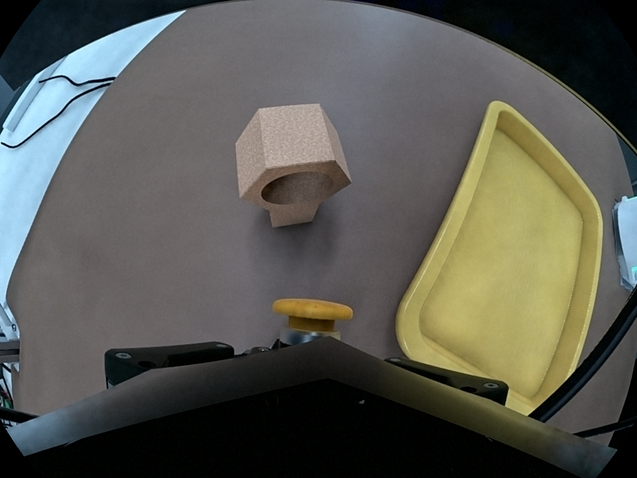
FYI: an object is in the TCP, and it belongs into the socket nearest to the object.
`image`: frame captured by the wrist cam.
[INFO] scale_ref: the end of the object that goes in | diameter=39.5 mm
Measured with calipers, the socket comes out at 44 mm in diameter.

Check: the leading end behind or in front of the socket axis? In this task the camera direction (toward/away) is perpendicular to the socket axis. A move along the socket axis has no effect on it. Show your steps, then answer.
Leading end at (313, 299), socket at (297, 190)
Gap along the axis ≈ 64.6 mm
Pushed straight in, it lands at (290, 180)
Its miss has a component of 10.1 px toward the viewer
Scale that way ≈ 0.74 px/mm
Offset = 10.1 / 0.74 = 13.6 mm
Answer: in front
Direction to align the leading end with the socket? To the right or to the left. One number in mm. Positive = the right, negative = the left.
+2.7
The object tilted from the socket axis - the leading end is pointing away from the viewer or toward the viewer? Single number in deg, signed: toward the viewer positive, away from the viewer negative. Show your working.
If it were straight, the object would be seen about 91° from end-on
It's seen about 91° from end-on
Its rear end leans 91 - 91 = 0°
Answer: 0
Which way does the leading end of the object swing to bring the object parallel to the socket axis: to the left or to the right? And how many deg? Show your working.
Leading end at (313, 299)
10 mm back along its center line: (311, 319)
If it were straight, that would be at (317, 319)
The difference has a component of 5.9 px to the left
At about 2.04 px/mm, that's 5.9 / 2.04 = 2.9 mm
Its rear end leans asin(2.9 / 10) = 17° that way, so its leading end points to the right
Answer: 17 deg left
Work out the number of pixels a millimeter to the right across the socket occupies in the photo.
1.7
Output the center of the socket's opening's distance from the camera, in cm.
15.3 cm
